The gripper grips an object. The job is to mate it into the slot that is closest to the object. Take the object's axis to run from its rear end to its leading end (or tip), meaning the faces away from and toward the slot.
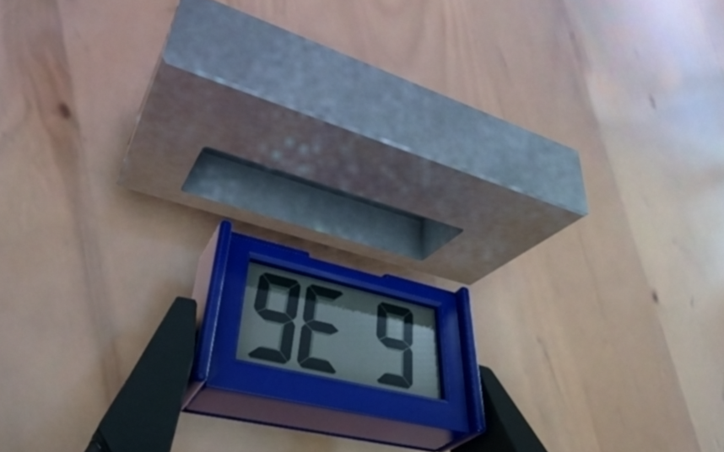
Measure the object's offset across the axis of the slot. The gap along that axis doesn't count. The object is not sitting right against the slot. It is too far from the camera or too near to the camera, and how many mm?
Too far from the camera, by 7 mm.

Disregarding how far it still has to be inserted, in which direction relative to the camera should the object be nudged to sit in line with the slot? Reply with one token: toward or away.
toward

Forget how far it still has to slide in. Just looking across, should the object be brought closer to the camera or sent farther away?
closer

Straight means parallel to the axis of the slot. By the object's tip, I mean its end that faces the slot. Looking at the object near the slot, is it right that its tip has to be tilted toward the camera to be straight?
Yes

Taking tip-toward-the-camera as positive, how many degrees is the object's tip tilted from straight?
-6 degrees

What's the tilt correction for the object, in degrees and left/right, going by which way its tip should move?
2° right

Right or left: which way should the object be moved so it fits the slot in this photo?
left
